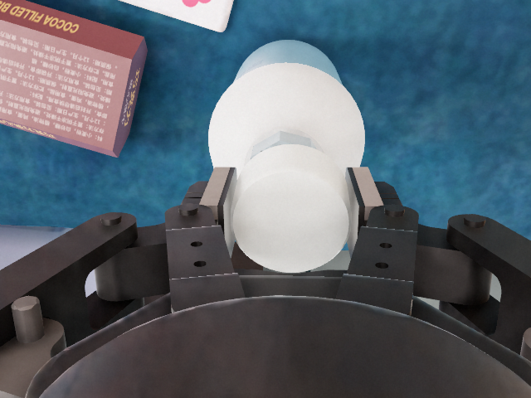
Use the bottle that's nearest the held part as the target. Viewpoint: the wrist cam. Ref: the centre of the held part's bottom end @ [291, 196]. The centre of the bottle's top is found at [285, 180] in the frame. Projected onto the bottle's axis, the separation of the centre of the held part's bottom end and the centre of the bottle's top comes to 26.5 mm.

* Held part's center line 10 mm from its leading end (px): [290, 211]
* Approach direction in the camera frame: [0.04, -0.36, 0.93]
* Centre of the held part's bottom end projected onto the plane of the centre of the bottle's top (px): [291, 170]

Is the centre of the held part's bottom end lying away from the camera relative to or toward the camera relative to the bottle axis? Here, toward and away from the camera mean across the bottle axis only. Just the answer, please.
Toward

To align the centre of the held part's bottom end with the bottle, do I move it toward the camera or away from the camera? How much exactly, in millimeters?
4 mm away

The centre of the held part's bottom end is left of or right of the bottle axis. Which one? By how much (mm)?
2 mm right

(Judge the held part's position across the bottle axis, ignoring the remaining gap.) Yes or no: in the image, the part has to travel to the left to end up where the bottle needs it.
Yes

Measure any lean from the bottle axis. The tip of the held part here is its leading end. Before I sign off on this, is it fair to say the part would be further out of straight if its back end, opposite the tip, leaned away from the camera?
Yes

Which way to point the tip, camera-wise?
Away from the camera.
